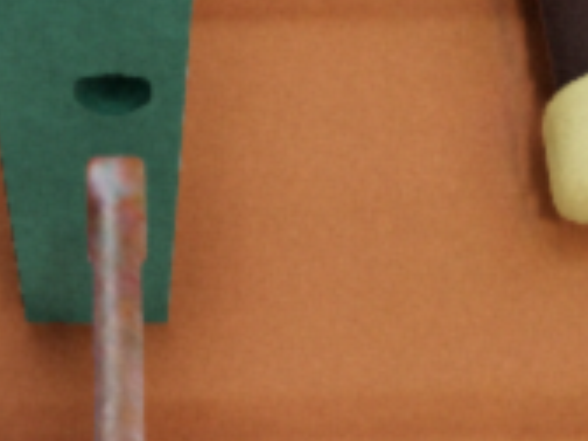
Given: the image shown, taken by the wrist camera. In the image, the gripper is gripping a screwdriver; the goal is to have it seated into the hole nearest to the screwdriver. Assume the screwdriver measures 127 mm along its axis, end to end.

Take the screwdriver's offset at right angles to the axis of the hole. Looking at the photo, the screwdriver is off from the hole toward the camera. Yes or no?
Yes
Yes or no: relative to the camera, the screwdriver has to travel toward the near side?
No
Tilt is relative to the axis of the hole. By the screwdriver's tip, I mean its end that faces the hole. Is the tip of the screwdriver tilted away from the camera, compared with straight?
Yes
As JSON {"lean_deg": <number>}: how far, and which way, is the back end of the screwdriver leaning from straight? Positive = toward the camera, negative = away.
{"lean_deg": 7}
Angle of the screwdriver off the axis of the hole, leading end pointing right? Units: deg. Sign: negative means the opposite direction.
-1
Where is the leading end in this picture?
(115, 163)
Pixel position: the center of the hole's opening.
(112, 95)
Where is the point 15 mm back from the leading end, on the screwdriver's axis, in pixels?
(117, 310)
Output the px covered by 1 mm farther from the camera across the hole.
7.1
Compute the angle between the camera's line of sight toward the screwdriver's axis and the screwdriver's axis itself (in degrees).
51
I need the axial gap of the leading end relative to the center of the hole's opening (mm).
7.6
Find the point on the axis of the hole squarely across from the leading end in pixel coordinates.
(113, 173)
